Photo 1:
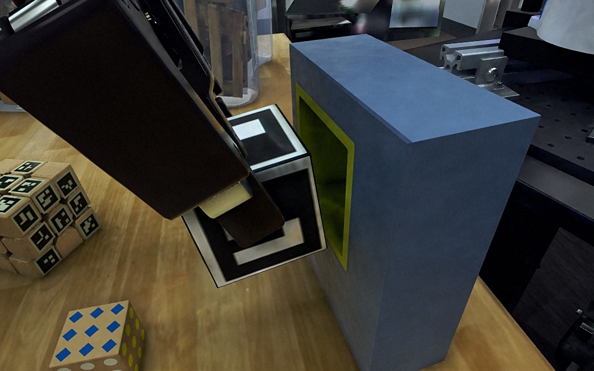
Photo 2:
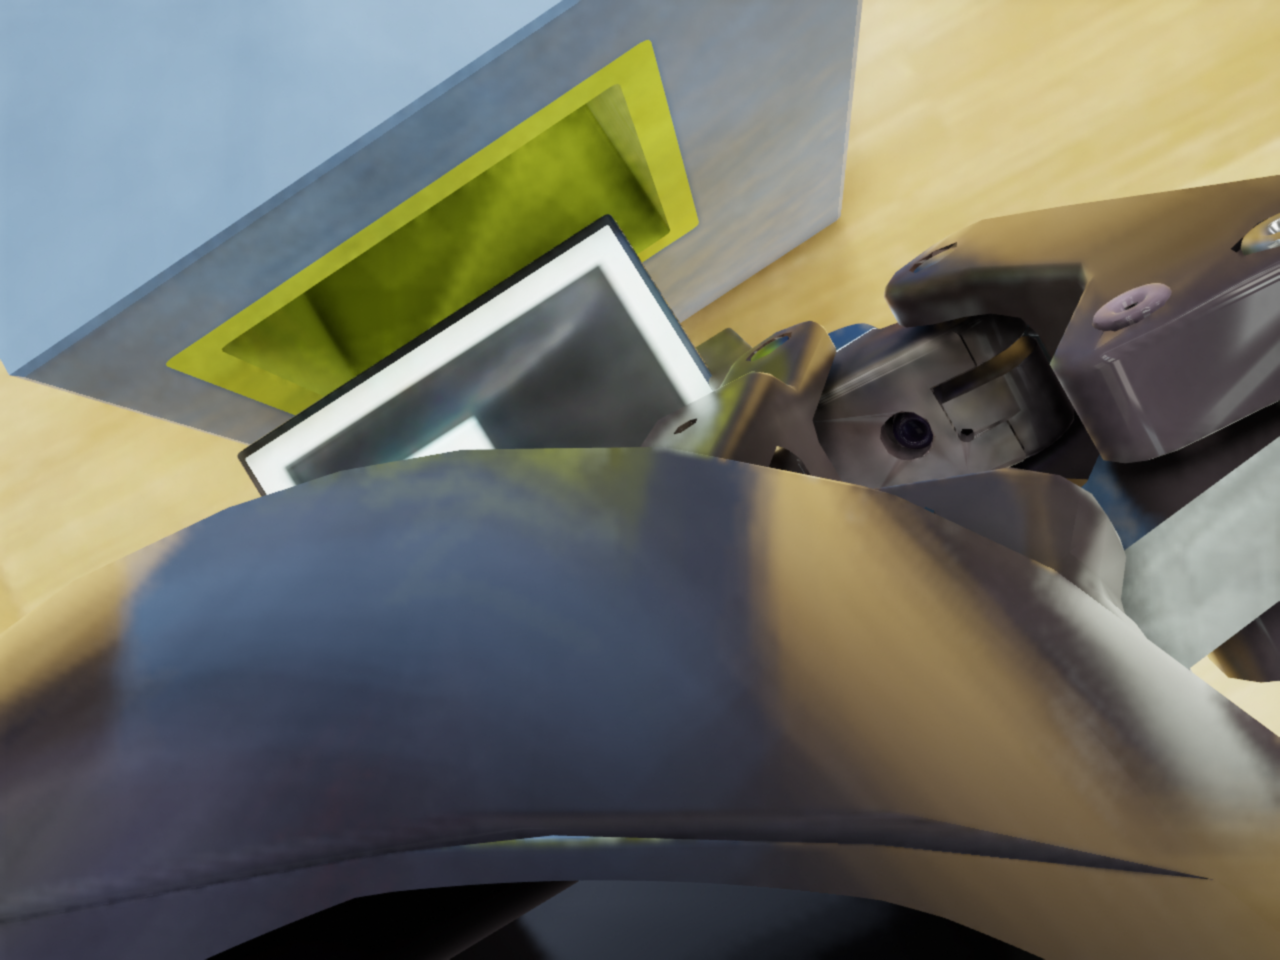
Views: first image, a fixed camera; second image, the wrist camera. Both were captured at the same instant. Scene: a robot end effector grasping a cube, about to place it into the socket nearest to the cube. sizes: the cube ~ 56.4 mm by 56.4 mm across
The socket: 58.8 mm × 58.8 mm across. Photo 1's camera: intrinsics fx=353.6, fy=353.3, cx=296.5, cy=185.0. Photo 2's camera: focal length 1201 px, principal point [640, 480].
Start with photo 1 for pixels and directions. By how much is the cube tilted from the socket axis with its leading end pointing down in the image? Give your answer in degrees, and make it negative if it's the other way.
-6
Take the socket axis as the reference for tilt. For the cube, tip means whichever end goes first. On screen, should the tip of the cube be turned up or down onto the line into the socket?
down
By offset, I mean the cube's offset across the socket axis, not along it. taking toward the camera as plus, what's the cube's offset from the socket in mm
-8 mm
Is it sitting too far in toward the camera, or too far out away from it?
Too far out away from it
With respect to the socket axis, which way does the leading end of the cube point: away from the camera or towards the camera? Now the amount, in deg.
towards, 5 degrees
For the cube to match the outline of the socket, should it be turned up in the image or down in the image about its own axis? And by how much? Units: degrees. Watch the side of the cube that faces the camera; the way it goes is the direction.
down, 1 degree
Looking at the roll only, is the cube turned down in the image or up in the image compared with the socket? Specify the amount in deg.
up, 1 degree
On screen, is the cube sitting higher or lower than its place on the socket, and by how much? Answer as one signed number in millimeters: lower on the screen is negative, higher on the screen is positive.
+2 mm
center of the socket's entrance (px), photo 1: [319, 173]
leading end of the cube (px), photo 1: [301, 173]
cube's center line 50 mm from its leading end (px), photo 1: [205, 205]
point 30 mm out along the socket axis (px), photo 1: [260, 186]
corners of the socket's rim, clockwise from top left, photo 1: [298, 94], [347, 149], [342, 257], [302, 188]
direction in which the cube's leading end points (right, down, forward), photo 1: [0.94, -0.31, 0.14]
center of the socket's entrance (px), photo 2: [480, 281]
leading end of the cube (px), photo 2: [467, 352]
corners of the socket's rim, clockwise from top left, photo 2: [218, 349], [618, 81], [671, 232], [382, 422]
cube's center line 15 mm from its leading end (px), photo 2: [521, 438]
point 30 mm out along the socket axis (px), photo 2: [587, 452]
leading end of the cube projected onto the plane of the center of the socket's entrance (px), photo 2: [444, 315]
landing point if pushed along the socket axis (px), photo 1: [314, 170]
